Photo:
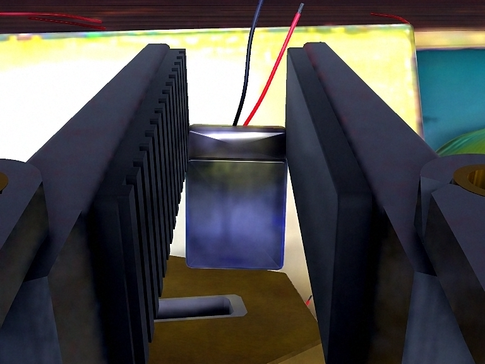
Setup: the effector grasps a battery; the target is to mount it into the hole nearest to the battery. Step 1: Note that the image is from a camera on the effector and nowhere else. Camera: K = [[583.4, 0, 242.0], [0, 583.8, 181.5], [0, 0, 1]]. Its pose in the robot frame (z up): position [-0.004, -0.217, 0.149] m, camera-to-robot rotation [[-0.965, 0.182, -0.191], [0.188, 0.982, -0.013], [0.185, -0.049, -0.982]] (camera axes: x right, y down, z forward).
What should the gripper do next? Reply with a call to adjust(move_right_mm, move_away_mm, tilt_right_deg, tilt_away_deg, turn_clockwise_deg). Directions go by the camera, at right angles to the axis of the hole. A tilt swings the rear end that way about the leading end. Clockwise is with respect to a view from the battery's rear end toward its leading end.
adjust(-11.8, 2.5, 0, 1, -11)
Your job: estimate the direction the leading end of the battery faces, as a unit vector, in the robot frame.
[0.15, 0.94, -0.31]
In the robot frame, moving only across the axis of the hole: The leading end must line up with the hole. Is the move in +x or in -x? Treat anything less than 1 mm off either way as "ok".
+x
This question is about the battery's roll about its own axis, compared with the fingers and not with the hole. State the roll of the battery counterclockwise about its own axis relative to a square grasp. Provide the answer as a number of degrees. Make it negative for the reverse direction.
-1.0
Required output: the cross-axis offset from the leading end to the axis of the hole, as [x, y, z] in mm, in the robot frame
[11.1, -2.9, -3.9]
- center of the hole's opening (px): [178, 308]
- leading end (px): [234, 265]
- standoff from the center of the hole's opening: 11 mm
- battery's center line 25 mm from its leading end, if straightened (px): [237, 146]
